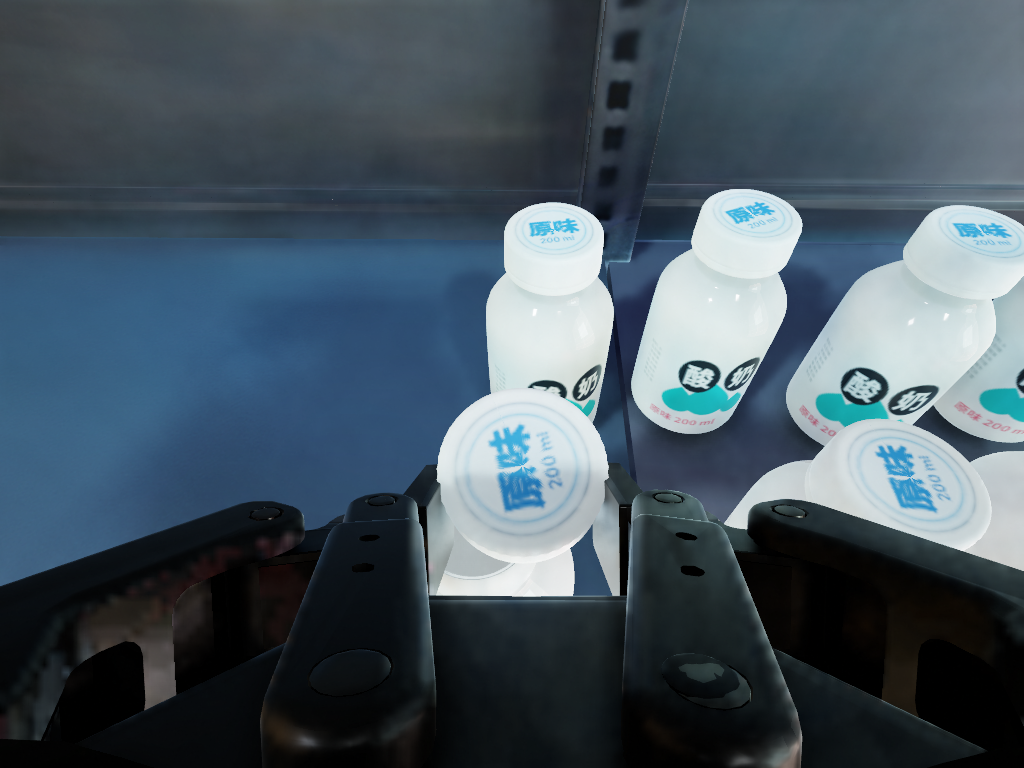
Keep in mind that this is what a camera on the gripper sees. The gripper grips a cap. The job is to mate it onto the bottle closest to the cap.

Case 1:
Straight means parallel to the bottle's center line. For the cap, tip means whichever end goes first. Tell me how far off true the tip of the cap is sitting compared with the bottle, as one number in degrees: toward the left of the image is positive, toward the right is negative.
-2°
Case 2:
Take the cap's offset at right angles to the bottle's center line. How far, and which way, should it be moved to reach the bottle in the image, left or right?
12.9 mm left
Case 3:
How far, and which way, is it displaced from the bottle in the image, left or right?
12.9 mm right
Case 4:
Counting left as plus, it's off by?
-12.9 mm
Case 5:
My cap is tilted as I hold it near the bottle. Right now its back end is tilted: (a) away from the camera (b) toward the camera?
b
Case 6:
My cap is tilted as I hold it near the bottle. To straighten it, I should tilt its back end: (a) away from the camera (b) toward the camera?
a
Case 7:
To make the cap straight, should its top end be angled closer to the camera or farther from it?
It should be angled farther from the camera.
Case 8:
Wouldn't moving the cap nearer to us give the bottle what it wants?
Yes
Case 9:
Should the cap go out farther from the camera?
No
